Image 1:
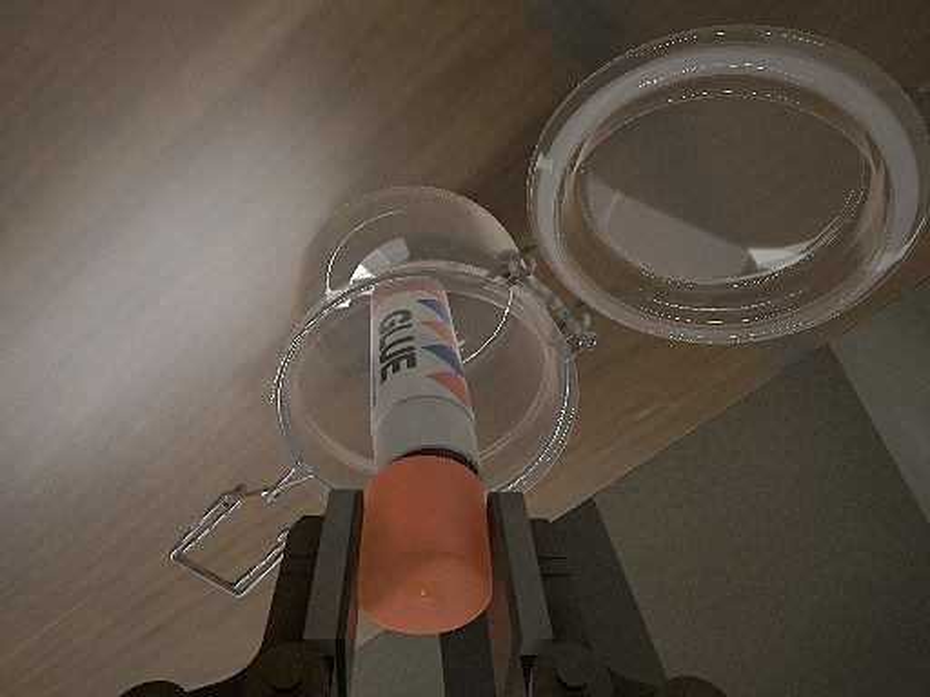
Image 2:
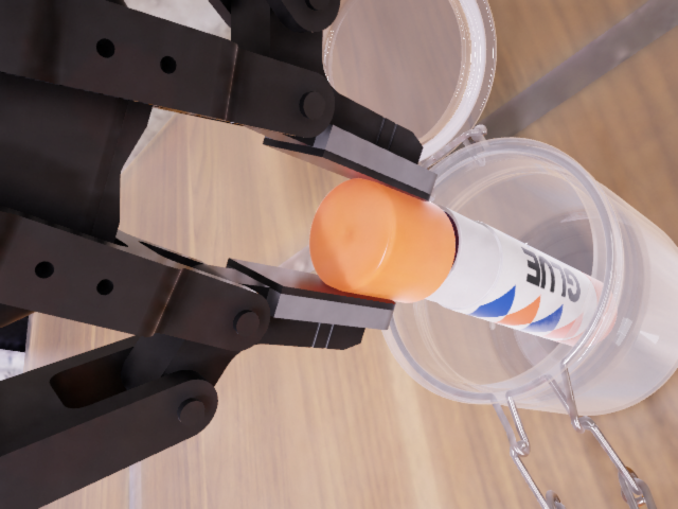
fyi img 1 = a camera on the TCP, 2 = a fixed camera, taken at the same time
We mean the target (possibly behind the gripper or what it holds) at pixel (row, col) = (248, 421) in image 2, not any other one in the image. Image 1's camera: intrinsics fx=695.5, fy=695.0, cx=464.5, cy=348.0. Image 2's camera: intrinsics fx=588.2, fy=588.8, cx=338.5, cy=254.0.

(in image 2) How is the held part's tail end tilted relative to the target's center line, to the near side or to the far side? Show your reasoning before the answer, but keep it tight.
If it were straight, the held part would be seen about 42° from end-on
It's seen about 38° from end-on
Its tail end leans 42 - 38 = 4° to the near side, so its leading end points to the far side
=> Near side
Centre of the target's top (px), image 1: [430, 488]
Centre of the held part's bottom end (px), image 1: [424, 500]
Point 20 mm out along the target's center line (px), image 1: [437, 554]
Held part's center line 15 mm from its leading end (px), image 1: [424, 554]
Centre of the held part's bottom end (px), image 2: [410, 250]
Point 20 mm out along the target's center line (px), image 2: [370, 228]
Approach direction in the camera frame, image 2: [0.71, 0.24, 0.66]
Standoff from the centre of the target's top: 3.9 mm
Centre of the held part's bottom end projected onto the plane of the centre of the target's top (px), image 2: [419, 254]
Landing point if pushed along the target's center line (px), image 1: [423, 489]
